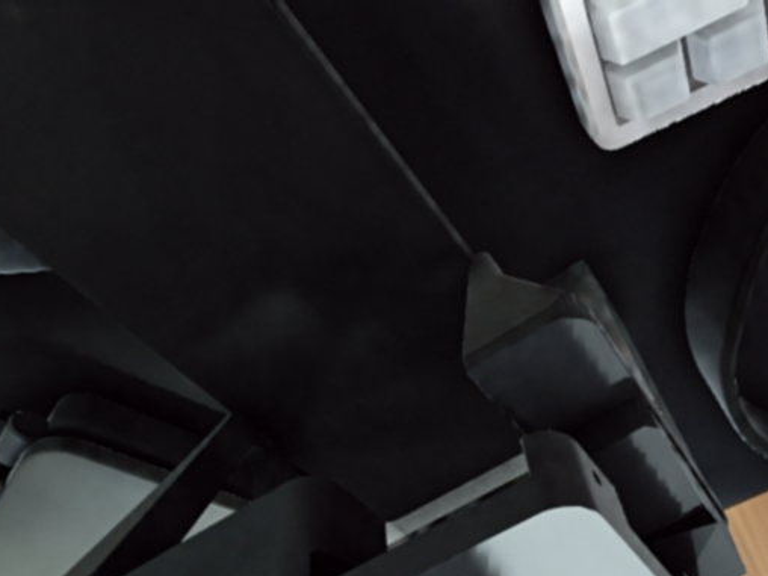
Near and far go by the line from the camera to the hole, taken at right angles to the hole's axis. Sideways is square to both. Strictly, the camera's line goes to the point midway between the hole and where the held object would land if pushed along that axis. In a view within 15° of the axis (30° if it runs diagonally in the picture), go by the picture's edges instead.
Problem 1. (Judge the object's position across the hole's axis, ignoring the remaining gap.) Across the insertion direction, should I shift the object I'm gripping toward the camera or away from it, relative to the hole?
I should shift it toward the camera.

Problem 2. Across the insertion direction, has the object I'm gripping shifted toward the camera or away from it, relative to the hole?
It has shifted away from the camera.

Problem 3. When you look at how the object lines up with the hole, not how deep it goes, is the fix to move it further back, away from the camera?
No
